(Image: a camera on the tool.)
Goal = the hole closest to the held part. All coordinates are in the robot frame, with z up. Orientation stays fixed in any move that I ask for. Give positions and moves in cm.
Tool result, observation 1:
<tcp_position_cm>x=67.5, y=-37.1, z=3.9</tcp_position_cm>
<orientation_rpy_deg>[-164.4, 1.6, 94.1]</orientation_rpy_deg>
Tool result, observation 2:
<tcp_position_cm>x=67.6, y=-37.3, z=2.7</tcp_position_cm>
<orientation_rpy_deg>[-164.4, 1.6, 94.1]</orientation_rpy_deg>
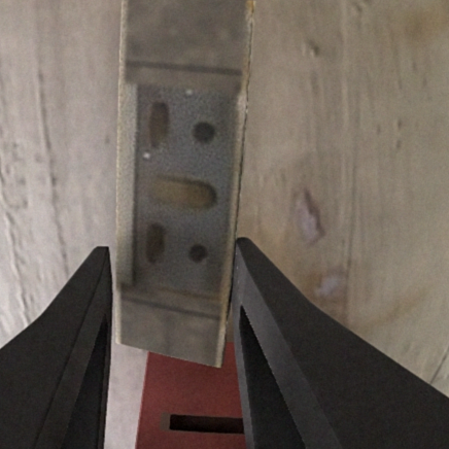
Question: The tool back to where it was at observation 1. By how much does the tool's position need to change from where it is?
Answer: x=-0.1, y=0.2, z=1.2
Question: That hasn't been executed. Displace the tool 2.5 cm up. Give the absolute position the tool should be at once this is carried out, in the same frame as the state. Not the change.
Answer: x=67.6, y=-37.3, z=5.2
